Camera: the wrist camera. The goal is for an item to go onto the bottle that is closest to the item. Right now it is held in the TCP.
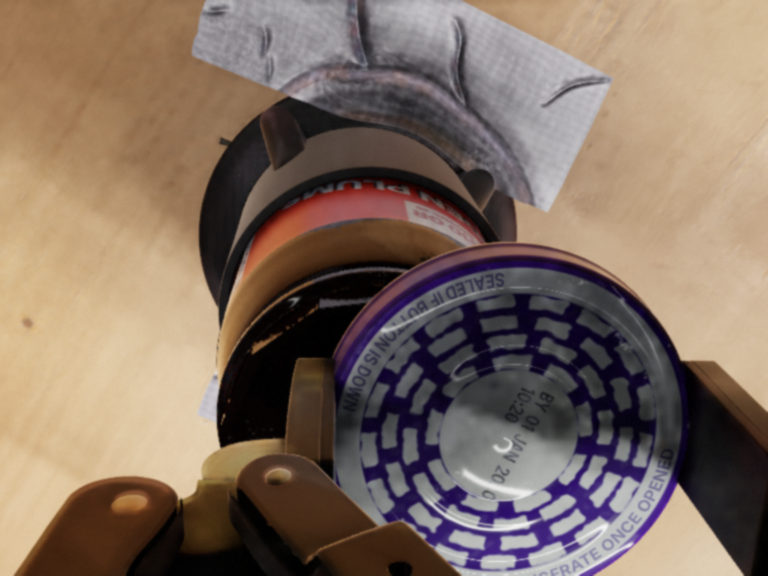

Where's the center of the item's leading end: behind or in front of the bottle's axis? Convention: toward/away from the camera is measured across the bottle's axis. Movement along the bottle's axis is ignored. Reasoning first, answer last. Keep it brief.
Leading end at (500, 419), bottle at (378, 443)
Gap along the axis ≈ 6.2 mm
Pushed straight on, it lands at (495, 403)
Its miss has a component of 16.4 px toward the viewer
Scale that way ≈ 4.59 px/mm
Offset = 16.4 / 4.59 = 3.6 mm
Final answer: In front
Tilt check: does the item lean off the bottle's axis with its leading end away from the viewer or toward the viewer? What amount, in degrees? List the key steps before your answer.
Leading end at (500, 419)
10 mm back along its center line: (511, 441)
If it were straight, that would be at (510, 446)
The difference has a component of 4.2 px toward the viewer
At about 5.0 px/mm, that's 4.2 / 5.0 = 0.8 mm
Its rear end leans asin(0.8 / 10) = 5° that way, so its leading end points away from the viewer
Final answer: Away, 5°
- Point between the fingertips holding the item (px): (495, 394)
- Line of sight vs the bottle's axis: 30°
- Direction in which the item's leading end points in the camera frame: [-0.06, -0.25, 0.97]
